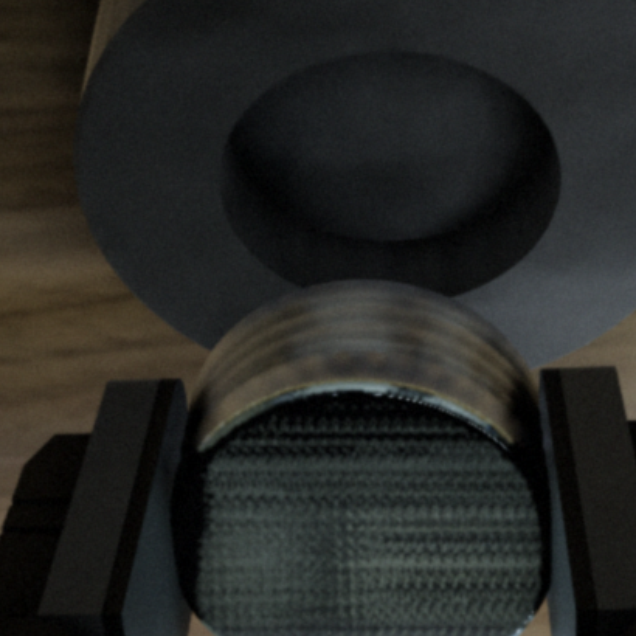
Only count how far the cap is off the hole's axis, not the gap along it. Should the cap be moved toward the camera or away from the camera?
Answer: toward the camera

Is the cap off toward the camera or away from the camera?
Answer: away from the camera

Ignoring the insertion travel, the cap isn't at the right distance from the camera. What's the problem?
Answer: It's too far from the camera.

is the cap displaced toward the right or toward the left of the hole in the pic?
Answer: toward the left

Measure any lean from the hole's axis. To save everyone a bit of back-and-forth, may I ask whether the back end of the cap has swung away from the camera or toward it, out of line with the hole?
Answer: Toward

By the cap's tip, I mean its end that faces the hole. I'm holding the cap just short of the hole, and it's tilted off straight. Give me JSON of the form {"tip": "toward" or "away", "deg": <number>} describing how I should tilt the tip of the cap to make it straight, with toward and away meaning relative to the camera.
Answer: {"tip": "toward", "deg": 16}
